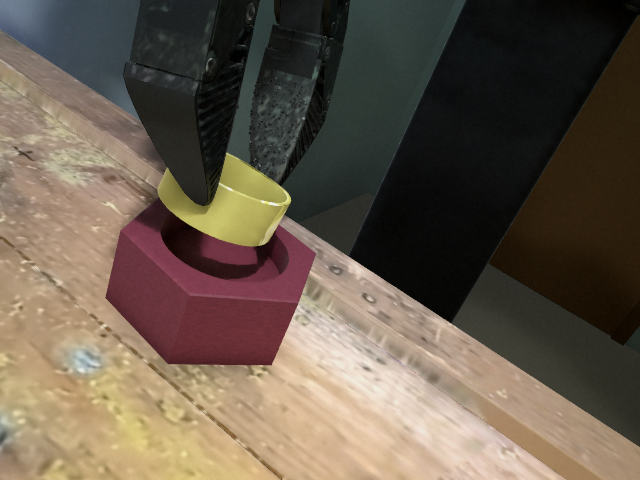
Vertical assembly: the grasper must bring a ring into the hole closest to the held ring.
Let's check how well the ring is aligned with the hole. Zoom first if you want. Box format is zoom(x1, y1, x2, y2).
zoom(50, 80, 370, 400)
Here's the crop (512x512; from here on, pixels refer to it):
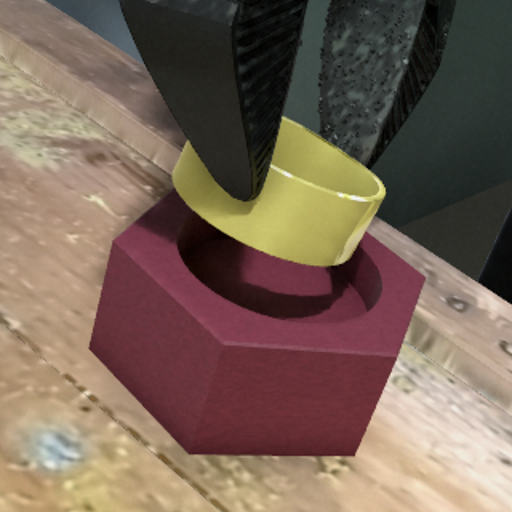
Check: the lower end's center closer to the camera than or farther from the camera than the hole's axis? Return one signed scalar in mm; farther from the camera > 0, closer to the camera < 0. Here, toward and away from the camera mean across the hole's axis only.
2.5
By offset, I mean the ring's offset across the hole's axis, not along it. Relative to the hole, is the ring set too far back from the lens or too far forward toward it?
Too far back from the lens, 2.5 mm.
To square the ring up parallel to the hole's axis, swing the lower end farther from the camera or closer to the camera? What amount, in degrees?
7.7° farther
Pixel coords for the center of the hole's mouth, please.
[283, 258]
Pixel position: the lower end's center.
[264, 213]
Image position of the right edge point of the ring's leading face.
[351, 256]
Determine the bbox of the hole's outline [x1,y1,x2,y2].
[176, 203, 382, 323]
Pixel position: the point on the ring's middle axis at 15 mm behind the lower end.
[289, 165]
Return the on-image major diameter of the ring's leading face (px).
197
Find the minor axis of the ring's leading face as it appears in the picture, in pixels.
68
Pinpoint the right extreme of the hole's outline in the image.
[383, 290]
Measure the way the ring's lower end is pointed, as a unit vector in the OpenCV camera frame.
[-0.49, 0.82, 0.30]
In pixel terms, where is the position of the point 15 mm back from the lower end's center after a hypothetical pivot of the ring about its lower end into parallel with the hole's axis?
[279, 164]
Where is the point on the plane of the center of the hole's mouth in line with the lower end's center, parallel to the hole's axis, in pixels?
[254, 244]
